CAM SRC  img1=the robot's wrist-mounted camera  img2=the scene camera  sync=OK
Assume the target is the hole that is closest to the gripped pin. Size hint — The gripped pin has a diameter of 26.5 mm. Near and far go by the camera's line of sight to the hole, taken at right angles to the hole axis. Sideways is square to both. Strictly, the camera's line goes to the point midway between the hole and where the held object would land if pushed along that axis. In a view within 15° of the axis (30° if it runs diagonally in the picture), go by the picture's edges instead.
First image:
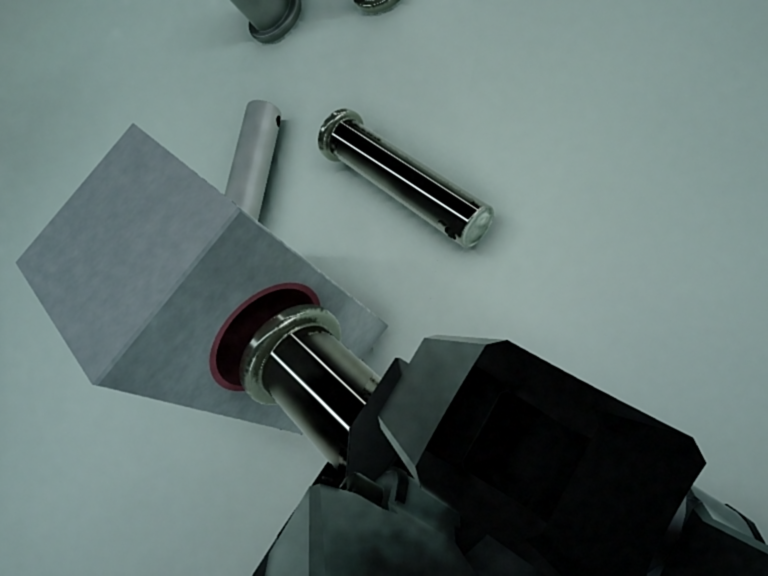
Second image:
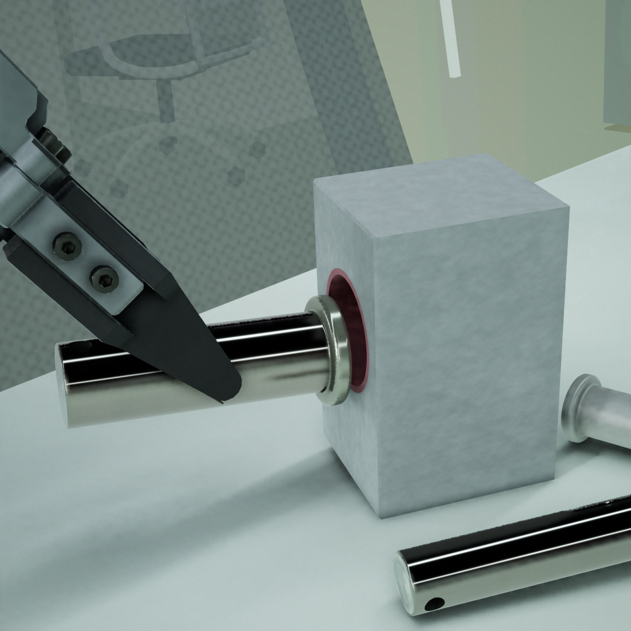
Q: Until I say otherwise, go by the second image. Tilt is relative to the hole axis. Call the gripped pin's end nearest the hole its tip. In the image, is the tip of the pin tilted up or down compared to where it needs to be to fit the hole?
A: down

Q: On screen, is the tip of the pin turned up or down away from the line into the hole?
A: down

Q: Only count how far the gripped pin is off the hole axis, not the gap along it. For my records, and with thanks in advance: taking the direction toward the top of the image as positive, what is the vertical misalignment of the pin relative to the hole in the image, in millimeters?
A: -3.8 mm

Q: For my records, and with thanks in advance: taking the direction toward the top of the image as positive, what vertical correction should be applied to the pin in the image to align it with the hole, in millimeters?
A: +3.8 mm

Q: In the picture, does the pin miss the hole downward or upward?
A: It misses downward in the picture.

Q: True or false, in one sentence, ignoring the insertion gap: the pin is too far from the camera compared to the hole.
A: True, it is too far from the camera.
